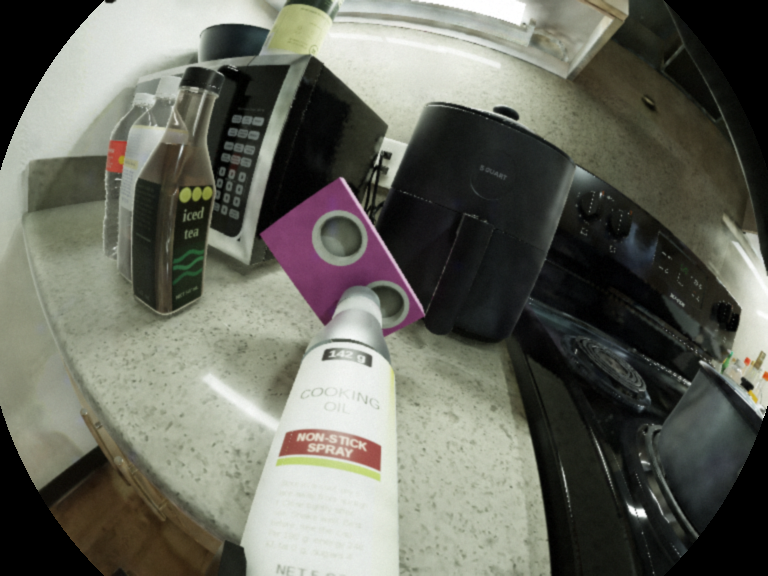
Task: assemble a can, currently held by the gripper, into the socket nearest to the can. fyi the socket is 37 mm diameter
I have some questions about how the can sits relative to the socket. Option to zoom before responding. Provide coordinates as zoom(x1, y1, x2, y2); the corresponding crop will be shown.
zoom(240, 240, 450, 450)
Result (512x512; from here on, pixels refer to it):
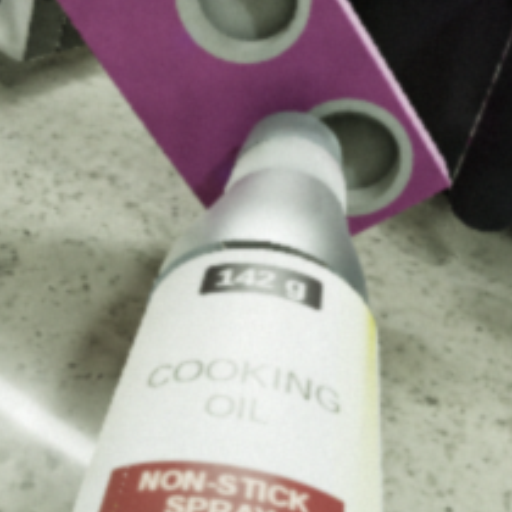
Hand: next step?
Tilt the can's rear end 3° nearer to the camera, pivoting on its leading end. Shift the can 19.4 mm to the right and 3.3 mm further from the camera. Then guide it straight in.
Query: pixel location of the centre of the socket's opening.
(348, 159)
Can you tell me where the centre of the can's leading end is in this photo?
(292, 154)
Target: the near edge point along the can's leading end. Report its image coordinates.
(296, 109)
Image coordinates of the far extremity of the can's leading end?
(289, 196)
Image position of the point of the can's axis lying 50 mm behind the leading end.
(277, 239)
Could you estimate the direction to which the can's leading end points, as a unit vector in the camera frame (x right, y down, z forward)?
[0.01, -0.42, 0.91]
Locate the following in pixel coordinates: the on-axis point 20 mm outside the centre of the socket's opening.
(348, 185)
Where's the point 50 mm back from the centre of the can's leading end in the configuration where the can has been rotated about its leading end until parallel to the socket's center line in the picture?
(277, 231)
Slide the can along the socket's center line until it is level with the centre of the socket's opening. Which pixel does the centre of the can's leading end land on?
(294, 145)
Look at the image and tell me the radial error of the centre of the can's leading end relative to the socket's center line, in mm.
19.7 mm
